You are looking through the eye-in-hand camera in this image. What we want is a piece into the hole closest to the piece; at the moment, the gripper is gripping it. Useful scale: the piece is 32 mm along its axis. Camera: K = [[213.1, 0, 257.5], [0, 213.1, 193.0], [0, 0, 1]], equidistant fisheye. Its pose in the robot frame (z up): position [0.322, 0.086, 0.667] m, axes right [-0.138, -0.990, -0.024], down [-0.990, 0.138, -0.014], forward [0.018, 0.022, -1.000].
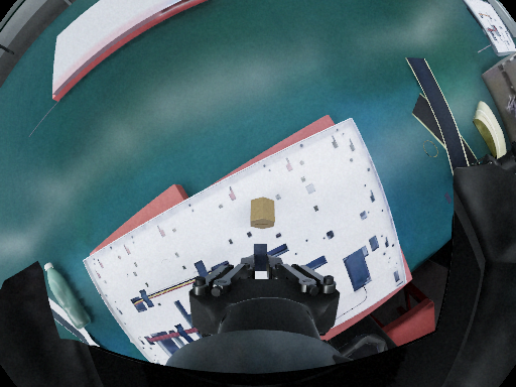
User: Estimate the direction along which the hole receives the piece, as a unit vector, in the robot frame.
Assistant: [0.85, -0.12, -0.51]
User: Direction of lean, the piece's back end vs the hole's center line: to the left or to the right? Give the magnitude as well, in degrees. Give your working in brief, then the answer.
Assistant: Leading end at (260, 243)
30 mm back along its center line: (260, 269)
If it were straight, that would be at (260, 269)
The difference has a component of 0.1 px to the right
At about 0.92 px/mm, that's 0.1 / 0.92 = 0.1 mm
Its back end leans asin(0.1 / 30) = 0° that way
So: 0°
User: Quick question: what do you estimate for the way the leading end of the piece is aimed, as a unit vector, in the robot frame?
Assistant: [0.89, -0.12, -0.44]
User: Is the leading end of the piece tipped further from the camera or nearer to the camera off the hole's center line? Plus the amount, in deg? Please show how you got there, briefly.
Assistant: If it were straight, the piece would be seen about 72° from end-on
It's seen about 77° from end-on
Its back end leans 77 - 72 = 5° further from the camera, so its leading end points nearer to the camera
So: Nearer, 5°
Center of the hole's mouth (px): (262, 224)
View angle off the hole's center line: 67°
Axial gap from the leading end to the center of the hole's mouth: 25.1 mm
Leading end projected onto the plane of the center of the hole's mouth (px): (260, 223)
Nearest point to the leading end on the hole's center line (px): (262, 244)
